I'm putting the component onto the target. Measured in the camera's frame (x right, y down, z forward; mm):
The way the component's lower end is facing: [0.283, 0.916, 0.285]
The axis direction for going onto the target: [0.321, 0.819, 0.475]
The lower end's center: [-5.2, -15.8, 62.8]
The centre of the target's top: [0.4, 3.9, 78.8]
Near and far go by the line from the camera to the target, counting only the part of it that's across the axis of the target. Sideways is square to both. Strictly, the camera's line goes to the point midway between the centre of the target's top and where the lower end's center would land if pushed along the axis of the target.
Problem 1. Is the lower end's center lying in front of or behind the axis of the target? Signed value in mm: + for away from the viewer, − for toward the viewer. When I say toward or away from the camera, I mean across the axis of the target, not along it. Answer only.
-4
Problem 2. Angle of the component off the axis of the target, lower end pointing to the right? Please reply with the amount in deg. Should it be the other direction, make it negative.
-4.0
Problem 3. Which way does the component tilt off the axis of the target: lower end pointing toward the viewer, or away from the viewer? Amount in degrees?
Toward, 11.8°
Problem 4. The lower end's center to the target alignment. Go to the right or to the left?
Left
